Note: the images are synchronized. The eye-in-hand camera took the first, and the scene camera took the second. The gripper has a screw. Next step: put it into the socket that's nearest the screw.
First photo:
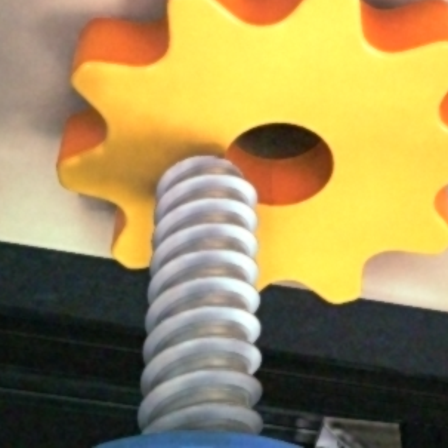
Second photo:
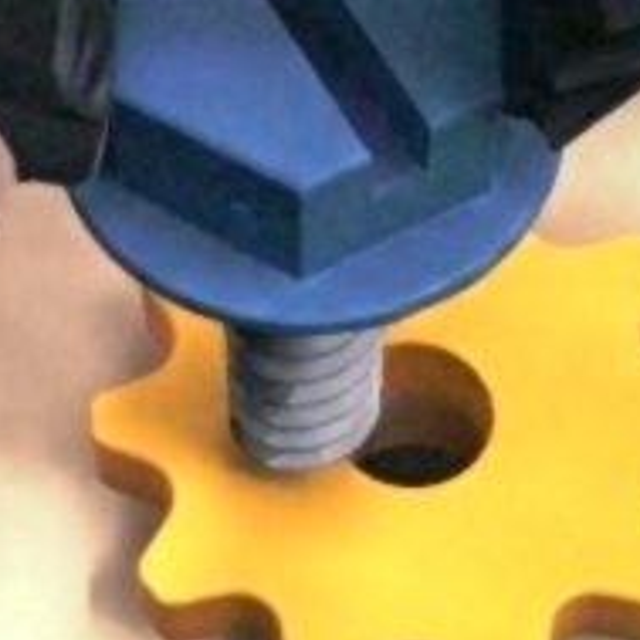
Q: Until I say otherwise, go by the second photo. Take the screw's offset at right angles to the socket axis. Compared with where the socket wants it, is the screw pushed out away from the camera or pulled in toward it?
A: Pulled in
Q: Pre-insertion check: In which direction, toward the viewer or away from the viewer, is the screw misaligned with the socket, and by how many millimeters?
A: Toward the viewer, 1.6 mm
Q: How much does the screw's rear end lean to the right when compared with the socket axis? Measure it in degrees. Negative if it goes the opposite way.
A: 0.8
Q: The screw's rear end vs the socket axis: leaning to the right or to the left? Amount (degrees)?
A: right, 0.8°
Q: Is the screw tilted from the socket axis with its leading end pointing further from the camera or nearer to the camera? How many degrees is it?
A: further, 0.1°
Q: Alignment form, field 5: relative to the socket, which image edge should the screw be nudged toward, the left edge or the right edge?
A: Right edge
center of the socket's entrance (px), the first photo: (278, 166)
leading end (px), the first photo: (201, 188)
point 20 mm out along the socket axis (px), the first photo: (281, 289)
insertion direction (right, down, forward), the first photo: [-0.03, -0.65, 0.76]
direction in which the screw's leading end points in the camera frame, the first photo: [-0.05, -0.65, 0.76]
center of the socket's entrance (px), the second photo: (410, 413)
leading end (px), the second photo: (296, 418)
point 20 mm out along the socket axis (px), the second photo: (417, 298)
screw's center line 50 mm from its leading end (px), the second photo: (296, 86)
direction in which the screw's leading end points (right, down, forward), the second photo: [0.12, 0.48, 0.87]
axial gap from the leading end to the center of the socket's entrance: 0.18 cm
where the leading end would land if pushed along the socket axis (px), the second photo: (297, 428)
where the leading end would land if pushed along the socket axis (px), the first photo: (202, 178)
